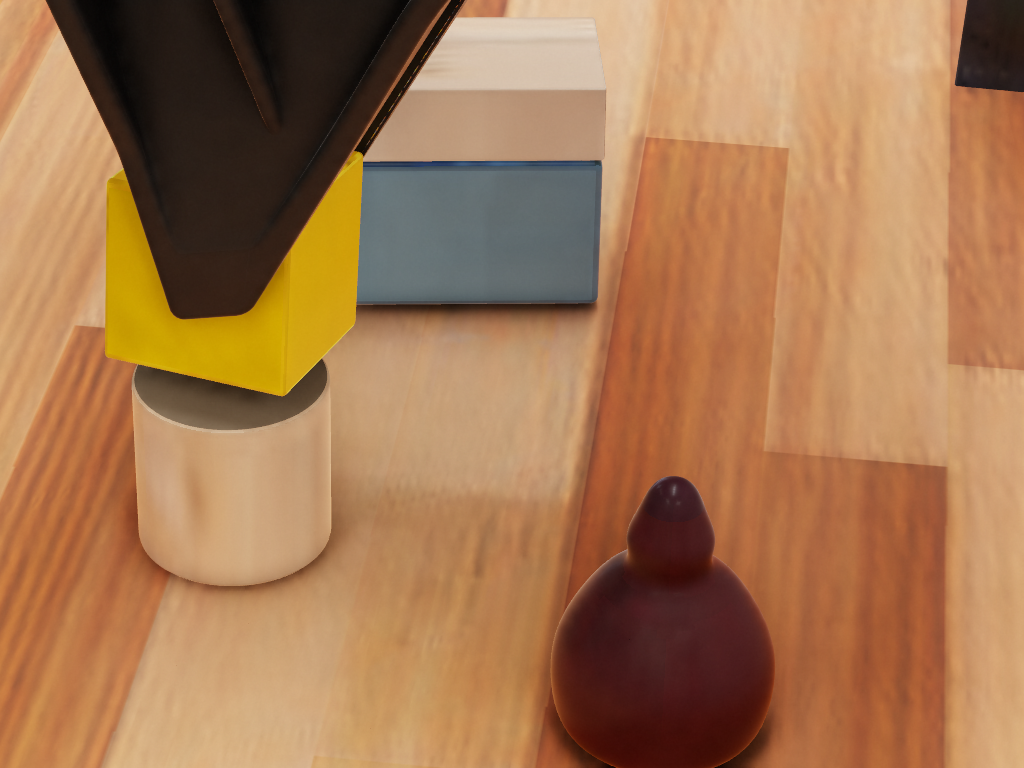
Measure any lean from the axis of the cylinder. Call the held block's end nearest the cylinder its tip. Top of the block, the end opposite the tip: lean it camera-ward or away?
Camera-ward
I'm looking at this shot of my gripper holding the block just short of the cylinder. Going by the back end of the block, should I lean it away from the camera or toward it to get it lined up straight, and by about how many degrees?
Toward the camera, 6°
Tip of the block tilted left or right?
Left
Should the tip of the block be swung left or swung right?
It should be swung right.
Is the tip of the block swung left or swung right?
It's swung left.
